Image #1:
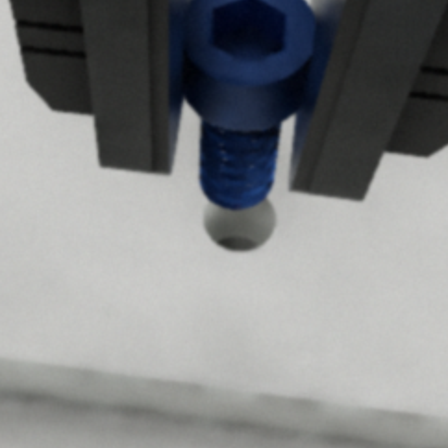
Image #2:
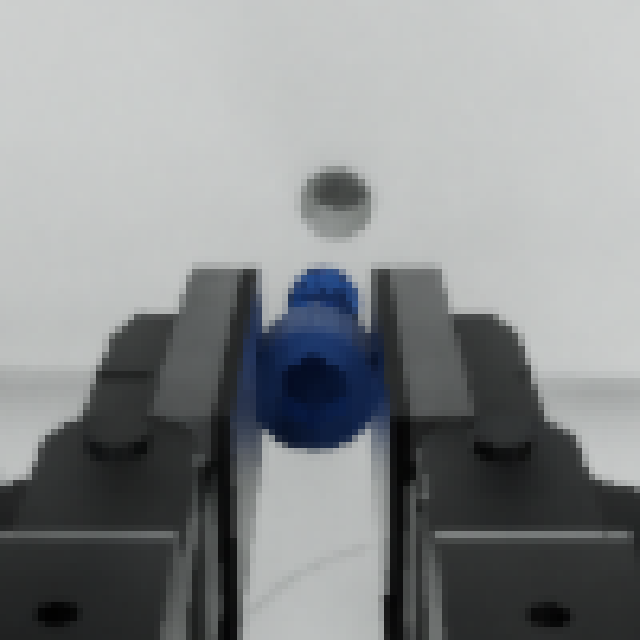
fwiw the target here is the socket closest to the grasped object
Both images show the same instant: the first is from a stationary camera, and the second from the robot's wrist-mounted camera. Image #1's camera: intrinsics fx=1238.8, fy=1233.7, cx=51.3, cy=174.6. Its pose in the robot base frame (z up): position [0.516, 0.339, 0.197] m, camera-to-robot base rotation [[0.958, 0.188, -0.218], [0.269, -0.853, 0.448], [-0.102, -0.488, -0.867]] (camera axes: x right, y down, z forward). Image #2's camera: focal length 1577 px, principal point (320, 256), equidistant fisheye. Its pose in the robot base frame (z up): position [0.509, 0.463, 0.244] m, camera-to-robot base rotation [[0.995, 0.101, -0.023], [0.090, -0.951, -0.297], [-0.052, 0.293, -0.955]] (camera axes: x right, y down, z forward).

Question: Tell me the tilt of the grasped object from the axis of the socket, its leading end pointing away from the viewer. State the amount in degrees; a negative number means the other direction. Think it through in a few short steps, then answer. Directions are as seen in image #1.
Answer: If it were straight, the grasped object would be seen about 29° from end-on
It's seen about 30° from end-on
Its tail end leans 30 - 29 = 1° away from the viewer, so its leading end points toward the viewer
Final answer: -1
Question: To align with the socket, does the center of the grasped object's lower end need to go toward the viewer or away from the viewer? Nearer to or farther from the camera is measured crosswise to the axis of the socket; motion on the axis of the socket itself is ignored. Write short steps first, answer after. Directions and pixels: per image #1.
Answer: Image #1: leading end at (236, 180), socket at (239, 218)
Image #2: leading end at (324, 301), socket at (335, 205)
Let g be the gap along the axis, d the offset away from image #1's camera, and s the offset to the right in image #1
s ≈ -0.7 mm
In image #1 it looks 4.2 mm out along the axis: 0.46 g + 0.89 d = 4.2
In image #2 it looks 10.8 mm out along the axis: 0.27 g - 0.94 d - 0.2 s = 10.8
Solving: g = 20.0 mm, d = -5.6 mm
Final answer: away
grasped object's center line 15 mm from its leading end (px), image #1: (242, 106)
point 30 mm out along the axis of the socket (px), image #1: (247, 89)
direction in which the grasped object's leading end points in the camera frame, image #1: [0.09, 0.50, 0.86]
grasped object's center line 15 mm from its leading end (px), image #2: (319, 346)
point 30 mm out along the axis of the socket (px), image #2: (323, 279)
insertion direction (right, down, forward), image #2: [0.05, -0.29, 0.95]
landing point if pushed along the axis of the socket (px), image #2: (332, 249)
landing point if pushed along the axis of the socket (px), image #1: (231, 258)
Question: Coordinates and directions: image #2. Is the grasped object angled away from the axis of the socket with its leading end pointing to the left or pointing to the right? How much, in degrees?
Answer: left, 1°
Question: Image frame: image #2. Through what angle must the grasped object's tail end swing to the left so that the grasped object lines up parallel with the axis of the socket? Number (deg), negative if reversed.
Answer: +1
